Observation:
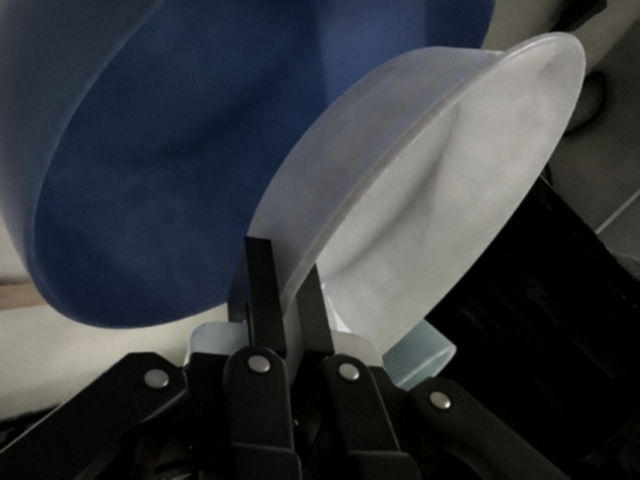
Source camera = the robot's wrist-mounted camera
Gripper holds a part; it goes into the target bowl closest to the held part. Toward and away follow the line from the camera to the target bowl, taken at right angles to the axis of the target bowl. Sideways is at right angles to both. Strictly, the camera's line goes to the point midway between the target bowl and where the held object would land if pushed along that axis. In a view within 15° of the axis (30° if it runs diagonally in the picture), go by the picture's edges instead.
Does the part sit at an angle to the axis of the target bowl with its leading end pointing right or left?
Left
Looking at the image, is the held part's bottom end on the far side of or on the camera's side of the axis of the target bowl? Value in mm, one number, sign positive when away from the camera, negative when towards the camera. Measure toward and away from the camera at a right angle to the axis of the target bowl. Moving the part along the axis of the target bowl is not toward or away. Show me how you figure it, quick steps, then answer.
Leading end at [354, 179], target bowl at [293, 146]
Gap along the axis ≈ 17.9 mm
Pushed straight in, it lands at [319, 142]
Its miss has a component of 15.6 px away from the camera
Scale that way ≈ 1.44 px/mm
Offset = 15.6 / 1.44 = 10.8 mm
Answer: +10.8
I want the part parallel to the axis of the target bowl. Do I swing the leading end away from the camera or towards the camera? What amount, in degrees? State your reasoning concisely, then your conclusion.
If it were straight, the part would be seen about 68° from end-on
It's seen about 67° from end-on
Its rear end leans 68 - 67 = 1° towards the camera, so its leading end points away from the camera
Answer: 1° towards
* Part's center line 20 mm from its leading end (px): [400, 218]
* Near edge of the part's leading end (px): [305, 124]
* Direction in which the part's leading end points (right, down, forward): [-0.69, -0.62, 0.38]
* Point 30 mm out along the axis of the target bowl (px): [354, 213]
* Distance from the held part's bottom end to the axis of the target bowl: 12.9 mm
